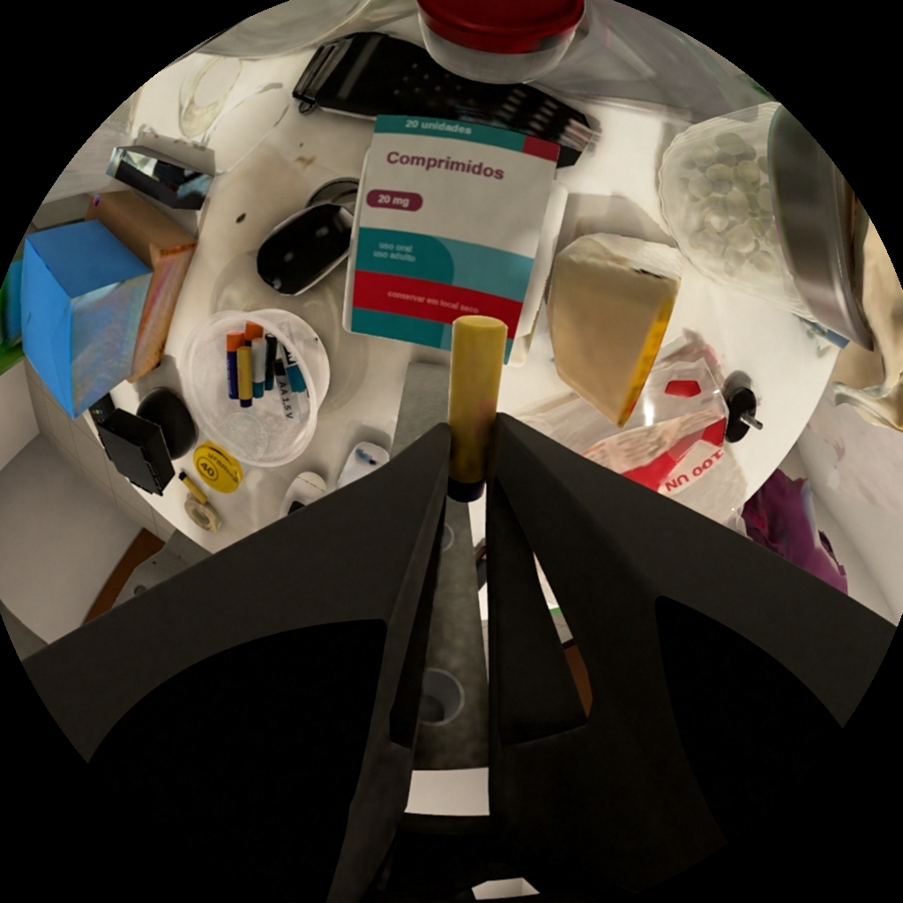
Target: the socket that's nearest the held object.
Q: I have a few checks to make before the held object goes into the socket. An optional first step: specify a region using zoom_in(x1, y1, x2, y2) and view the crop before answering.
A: zoom_in(310, 330, 580, 600)
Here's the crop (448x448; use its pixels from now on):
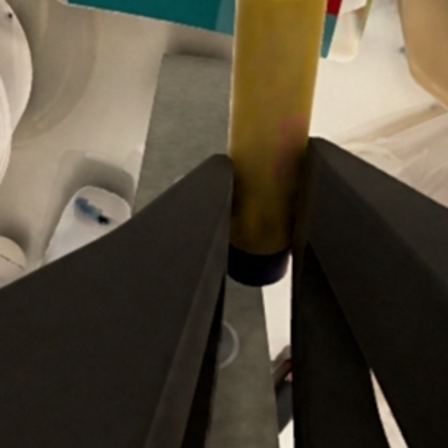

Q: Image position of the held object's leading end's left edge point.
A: [224, 268]

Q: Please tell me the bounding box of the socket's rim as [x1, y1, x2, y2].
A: [165, 314, 234, 368]

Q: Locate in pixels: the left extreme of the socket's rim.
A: [166, 333]

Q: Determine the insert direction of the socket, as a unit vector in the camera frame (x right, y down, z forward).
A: [-0.15, 0.80, 0.58]

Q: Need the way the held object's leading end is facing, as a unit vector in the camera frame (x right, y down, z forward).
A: [-0.05, 0.80, 0.60]

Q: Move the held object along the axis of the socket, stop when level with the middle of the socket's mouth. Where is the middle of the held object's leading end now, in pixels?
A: [235, 349]

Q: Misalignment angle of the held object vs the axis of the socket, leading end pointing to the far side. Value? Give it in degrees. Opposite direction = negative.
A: 2

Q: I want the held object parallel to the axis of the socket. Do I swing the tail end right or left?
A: Right

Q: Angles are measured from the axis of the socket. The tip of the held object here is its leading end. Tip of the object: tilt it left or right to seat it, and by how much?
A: Left by 5°
